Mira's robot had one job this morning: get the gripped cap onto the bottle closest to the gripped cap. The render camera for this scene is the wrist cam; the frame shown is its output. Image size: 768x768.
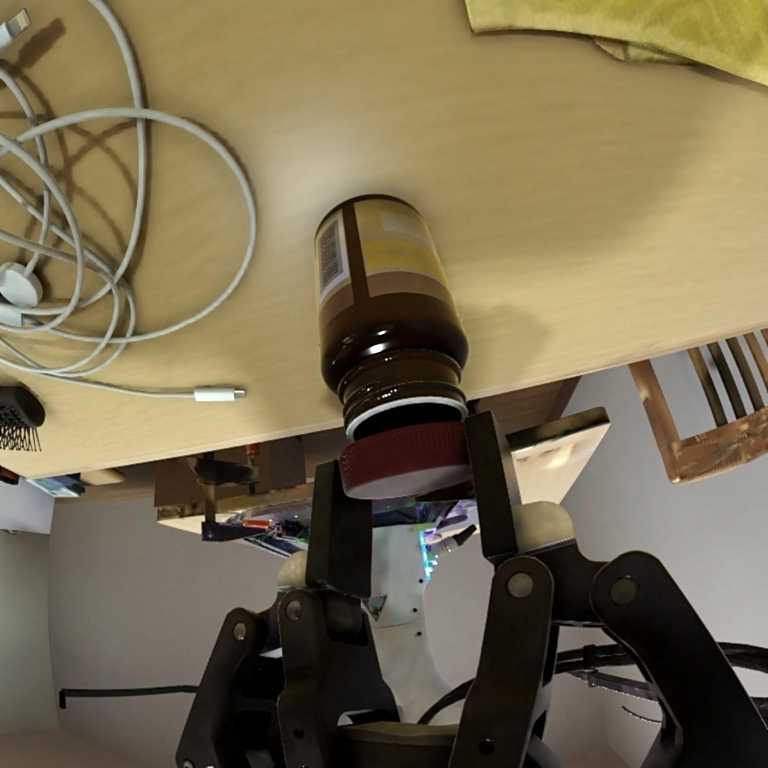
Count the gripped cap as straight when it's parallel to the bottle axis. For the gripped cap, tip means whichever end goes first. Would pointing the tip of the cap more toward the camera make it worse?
Yes
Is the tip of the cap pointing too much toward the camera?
Yes
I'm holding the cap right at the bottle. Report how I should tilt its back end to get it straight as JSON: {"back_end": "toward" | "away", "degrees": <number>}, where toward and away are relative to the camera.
{"back_end": "toward", "degrees": 6}
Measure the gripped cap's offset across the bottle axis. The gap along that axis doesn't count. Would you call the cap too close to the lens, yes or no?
No
